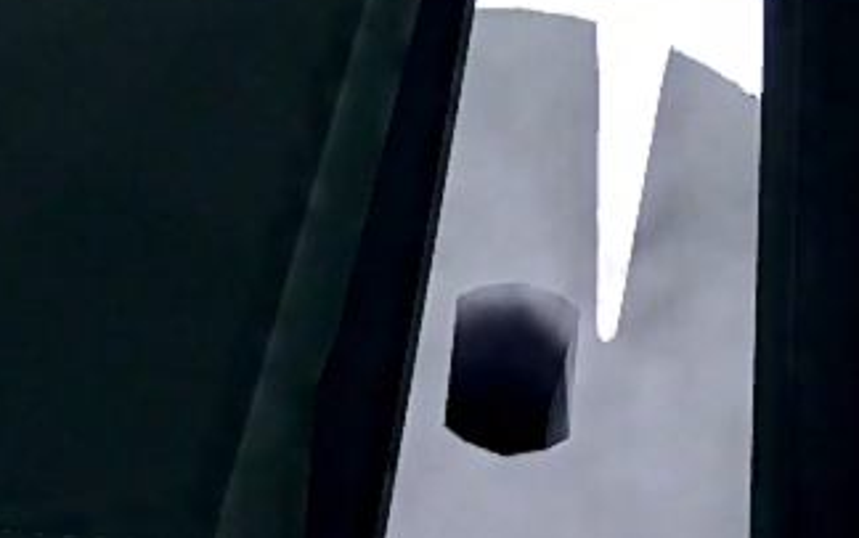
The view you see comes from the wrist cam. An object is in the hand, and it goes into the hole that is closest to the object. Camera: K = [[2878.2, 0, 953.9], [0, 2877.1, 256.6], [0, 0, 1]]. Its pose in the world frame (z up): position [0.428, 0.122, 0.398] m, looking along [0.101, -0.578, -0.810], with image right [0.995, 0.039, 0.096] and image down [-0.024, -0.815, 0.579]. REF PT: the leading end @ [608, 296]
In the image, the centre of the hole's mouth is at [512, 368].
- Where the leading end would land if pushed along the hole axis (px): [607, 302]
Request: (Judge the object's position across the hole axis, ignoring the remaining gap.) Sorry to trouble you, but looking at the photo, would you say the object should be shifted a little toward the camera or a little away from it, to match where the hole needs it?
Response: toward
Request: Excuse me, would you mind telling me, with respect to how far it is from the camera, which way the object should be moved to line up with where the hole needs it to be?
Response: Nearer the camera
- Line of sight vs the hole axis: 20°
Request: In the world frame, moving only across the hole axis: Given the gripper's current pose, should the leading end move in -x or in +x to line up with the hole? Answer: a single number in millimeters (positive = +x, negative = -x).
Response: -5.1
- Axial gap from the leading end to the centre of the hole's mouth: 0.9 mm
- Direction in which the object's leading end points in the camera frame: [-0.15, 0.57, 0.81]
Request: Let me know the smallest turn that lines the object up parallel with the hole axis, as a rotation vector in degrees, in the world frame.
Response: [13, 0, -4]
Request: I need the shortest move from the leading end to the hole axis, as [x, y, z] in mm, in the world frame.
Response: [-5.1, -1.6, 3.7]
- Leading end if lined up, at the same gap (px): [514, 362]
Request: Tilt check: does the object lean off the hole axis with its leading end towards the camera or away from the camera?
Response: Towards
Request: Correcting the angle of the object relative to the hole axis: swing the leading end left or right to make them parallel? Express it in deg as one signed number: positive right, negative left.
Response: -7
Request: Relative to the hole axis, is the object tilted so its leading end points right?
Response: Yes
